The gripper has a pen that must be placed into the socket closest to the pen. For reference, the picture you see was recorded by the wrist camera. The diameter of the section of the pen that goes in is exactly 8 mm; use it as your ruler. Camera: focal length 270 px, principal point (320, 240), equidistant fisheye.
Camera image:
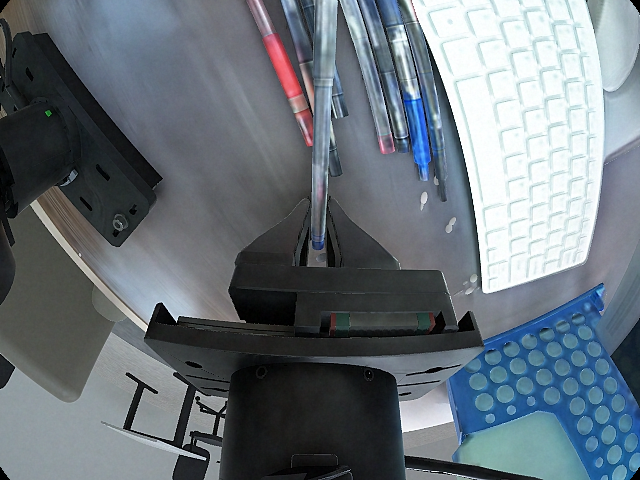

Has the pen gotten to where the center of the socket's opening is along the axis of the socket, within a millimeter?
no

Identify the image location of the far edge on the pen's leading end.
(316, 243)

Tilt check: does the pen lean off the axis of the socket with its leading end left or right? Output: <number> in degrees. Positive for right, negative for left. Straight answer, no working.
-18

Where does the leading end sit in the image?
(317, 247)

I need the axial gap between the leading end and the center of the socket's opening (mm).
11.4 mm

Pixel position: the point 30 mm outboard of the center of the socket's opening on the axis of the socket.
(309, 220)

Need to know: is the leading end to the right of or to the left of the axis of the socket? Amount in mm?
left, 0.8 mm

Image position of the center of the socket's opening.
(323, 257)

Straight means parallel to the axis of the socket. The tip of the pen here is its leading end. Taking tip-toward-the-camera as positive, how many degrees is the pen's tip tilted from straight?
-5 degrees

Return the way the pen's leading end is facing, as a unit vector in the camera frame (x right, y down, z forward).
[-0.03, 0.79, 0.61]

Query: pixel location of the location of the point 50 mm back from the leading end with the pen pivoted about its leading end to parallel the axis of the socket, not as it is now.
(290, 176)

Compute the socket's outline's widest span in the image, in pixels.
14 px

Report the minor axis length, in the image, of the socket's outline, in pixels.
9 px

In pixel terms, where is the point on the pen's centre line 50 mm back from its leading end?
(320, 173)

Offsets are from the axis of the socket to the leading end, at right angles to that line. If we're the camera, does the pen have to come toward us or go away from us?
away from us

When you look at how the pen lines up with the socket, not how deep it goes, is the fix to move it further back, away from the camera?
Yes

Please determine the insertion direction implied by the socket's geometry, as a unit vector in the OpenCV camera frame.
[0.29, 0.77, 0.57]
